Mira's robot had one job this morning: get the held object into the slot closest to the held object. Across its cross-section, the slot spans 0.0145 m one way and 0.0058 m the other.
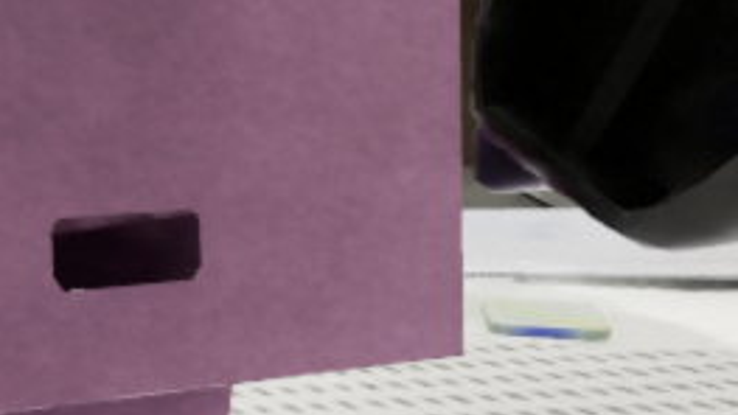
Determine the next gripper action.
Swing the held object's tail end 9° away from the viewer, pivoting on its leading end. Move the held object 2.2 mm toward the bottom of the picture and 0.9 mm toward the viewer. Then slide it straight in.
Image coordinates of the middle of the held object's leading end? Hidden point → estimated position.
[559, 153]
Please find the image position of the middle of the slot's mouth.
[128, 249]
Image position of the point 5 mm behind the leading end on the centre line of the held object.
[646, 136]
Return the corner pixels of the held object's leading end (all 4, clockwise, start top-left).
[456, 121], [659, 109], [658, 183], [456, 197]
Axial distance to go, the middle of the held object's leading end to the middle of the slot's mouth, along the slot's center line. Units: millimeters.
34.1 mm
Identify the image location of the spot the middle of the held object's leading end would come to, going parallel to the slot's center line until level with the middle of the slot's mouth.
[134, 221]
